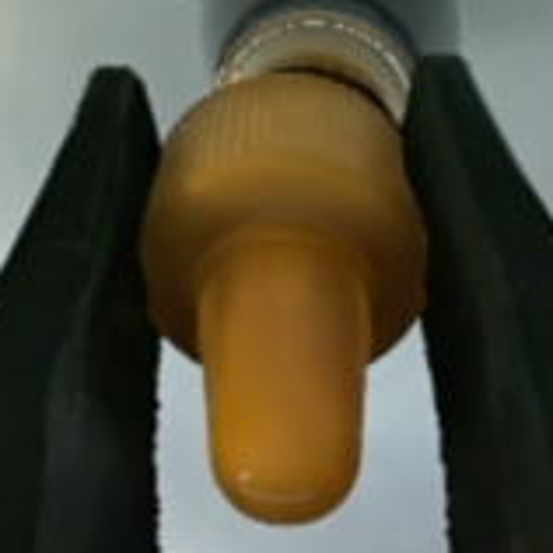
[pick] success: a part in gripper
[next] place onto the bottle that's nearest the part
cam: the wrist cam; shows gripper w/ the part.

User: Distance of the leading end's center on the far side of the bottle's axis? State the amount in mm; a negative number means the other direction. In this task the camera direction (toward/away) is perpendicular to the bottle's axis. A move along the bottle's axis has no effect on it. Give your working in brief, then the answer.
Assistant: Leading end at (283, 189), bottle at (305, 162)
Gap along the axis ≈ 5.0 mm
Pushed straight on, it lands at (287, 172)
Its miss has a component of 13.7 px away from the camera
Scale that way ≈ 7.24 px/mm
Offset = 13.7 / 7.24 = 1.9 mm
Final answer: 1.9
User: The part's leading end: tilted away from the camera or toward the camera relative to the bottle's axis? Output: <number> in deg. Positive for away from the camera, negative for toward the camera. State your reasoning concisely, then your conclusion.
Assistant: If it were straight, the part would be seen about 26° from end-on
It's seen about 32° from end-on
Its rear end leans 32 - 26 = 6° away from the camera, so its leading end points toward the camera
Final answer: -6
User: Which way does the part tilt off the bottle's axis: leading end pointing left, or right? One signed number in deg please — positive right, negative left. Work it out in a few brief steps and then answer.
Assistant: Leading end at (283, 189)
30 mm back along its center line: (284, 362)
If it were straight, that would be at (248, 331)
The difference has a component of 42.5 px right
At about 11.57 px/mm, that's 42.5 / 11.57 = 3.7 mm
Its rear end leans asin(3.7 / 30) = 7° that way, so its leading end points left
Final answer: -7
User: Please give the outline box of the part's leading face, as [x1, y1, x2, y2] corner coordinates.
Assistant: [155, 71, 411, 288]
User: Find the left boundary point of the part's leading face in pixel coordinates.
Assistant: (156, 166)
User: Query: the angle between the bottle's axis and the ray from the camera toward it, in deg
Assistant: 23°
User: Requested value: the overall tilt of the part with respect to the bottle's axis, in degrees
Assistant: 9°
